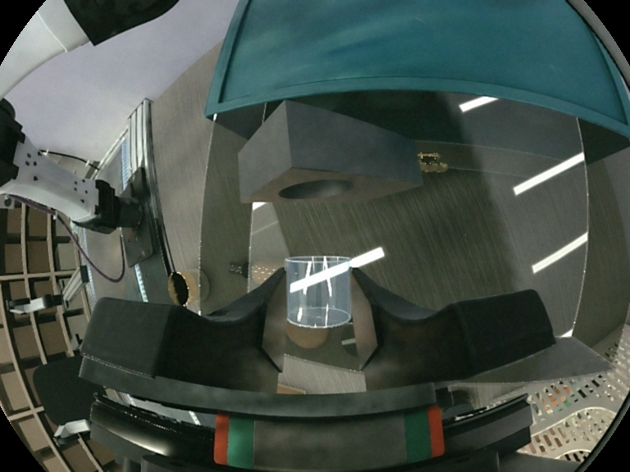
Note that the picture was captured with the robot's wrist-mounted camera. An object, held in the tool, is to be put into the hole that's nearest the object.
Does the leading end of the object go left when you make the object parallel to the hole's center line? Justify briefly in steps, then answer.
Leading end at [318, 258]
30 mm back along its center line: [318, 309]
If it were straight, that would be at [324, 309]
The difference has a component of 6.0 px left
At about 1.71 px/mm, that's 6.0 / 1.71 = 3.5 mm
Its rear end leans asin(3.5 / 30) = 7° that way, so its leading end points right
Answer: Yes
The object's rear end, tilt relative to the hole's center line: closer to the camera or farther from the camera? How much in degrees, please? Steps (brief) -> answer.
If it were straight, the object would be seen about 93° from end-on
It's seen about 94° from end-on
Its rear end leans 94 - 93 = 1° farther from the camera, so its leading end points closer to the camera
Answer: Farther, 1 degree
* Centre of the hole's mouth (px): [316, 190]
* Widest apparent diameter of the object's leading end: 67 px
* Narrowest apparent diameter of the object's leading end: 5 px
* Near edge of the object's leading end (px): [318, 261]
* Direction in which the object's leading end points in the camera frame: [0.00, -1.00, 0.01]
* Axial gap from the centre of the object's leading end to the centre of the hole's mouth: 36.8 mm
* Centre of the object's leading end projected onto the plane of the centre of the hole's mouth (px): [310, 195]
